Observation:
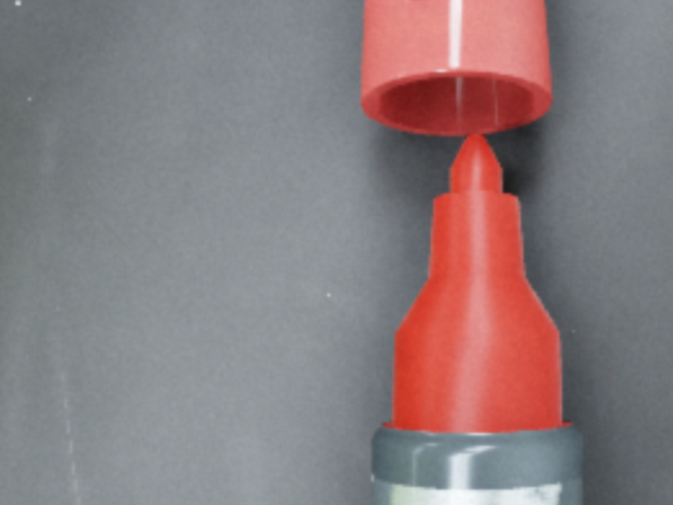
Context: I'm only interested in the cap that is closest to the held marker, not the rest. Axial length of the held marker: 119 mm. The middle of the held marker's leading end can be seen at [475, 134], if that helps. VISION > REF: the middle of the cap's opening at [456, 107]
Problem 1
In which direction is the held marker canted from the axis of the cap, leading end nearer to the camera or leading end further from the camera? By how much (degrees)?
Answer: 0°
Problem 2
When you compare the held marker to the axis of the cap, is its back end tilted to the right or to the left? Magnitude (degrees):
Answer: left, 1°
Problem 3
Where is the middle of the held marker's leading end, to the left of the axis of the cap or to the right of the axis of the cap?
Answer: right
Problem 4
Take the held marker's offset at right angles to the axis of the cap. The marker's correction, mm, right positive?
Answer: -1.7 mm
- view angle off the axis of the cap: 70°
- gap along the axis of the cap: 2.7 mm
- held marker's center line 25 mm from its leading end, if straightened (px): [481, 411]
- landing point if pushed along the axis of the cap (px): [474, 106]
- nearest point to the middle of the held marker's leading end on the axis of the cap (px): [457, 135]
